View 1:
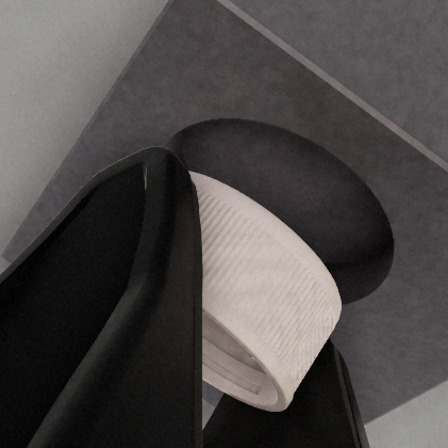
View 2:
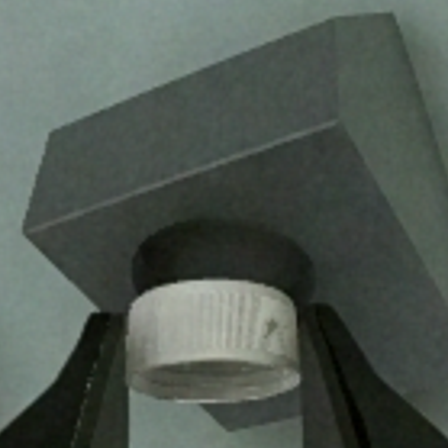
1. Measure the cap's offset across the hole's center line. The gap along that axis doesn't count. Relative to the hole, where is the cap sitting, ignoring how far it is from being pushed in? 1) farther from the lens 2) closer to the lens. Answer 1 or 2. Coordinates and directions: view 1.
2
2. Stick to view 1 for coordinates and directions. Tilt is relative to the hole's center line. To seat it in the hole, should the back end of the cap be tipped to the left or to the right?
right
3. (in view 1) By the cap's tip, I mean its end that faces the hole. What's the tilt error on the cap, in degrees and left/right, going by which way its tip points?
8° right
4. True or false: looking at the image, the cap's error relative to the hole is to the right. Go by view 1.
False
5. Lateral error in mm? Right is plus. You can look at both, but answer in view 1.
-1.0 mm
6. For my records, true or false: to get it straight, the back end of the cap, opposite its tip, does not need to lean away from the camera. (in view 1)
True
